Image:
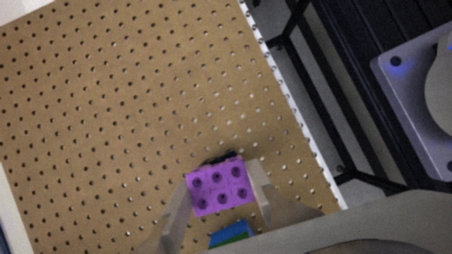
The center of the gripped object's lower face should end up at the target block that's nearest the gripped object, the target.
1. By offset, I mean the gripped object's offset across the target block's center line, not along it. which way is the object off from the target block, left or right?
right

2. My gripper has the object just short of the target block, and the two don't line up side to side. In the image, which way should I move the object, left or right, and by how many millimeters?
Left, 2.1 mm

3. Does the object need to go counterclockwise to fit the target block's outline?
Yes

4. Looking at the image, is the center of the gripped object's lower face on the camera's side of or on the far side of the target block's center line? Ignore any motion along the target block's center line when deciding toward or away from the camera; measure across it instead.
far side

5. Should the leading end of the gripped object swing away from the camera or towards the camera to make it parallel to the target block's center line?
towards

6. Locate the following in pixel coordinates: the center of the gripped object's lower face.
(222, 177)

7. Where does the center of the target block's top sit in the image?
(221, 172)

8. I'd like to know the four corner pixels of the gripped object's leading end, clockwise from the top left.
(195, 167), (240, 155), (249, 187), (203, 200)

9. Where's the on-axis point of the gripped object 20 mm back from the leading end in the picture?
(221, 182)

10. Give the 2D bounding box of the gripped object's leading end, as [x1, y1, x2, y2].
[195, 155, 249, 200]

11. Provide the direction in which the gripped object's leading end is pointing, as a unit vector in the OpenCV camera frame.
[0.04, 0.10, 0.99]

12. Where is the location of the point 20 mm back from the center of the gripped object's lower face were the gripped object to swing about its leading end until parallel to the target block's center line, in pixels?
(220, 183)

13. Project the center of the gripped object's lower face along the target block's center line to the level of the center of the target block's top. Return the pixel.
(222, 174)
